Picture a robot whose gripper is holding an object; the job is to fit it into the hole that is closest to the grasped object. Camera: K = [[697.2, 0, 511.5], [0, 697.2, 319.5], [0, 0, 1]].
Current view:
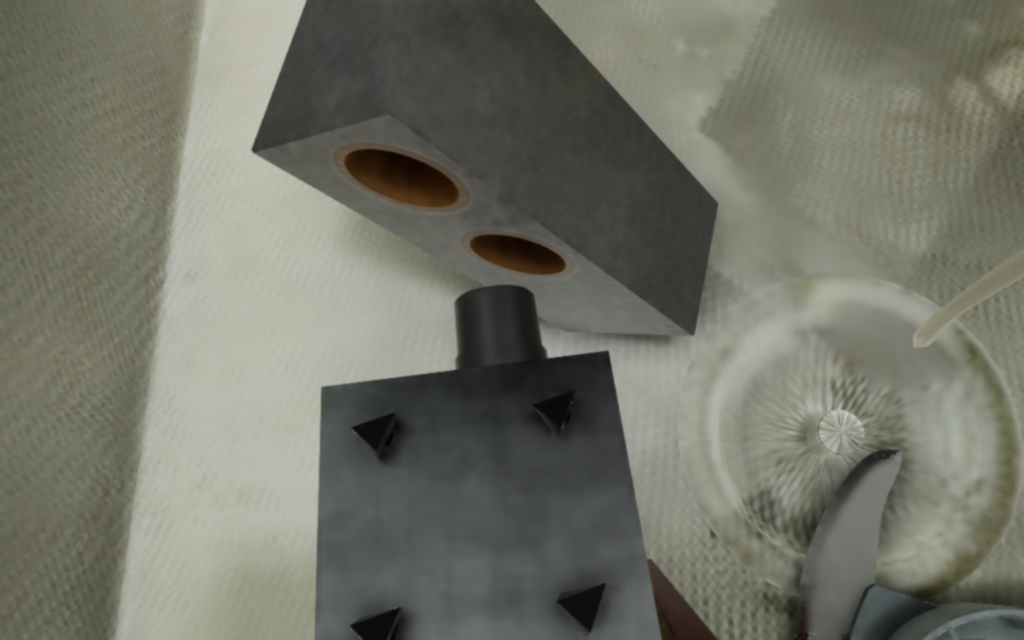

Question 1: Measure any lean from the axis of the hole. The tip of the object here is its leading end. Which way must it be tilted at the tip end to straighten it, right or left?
right

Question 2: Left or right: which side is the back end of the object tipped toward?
Right

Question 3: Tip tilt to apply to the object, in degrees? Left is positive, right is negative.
-20°

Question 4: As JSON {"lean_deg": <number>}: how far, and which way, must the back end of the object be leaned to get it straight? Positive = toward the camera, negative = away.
{"lean_deg": -2}

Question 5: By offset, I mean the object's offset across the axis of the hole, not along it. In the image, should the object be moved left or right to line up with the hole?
Right

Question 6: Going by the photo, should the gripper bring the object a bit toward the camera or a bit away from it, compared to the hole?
A bit away from the camera, 4 mm.

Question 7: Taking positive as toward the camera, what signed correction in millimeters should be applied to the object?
-4 mm

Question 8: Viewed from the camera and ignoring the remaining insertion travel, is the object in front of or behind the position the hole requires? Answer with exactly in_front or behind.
in_front
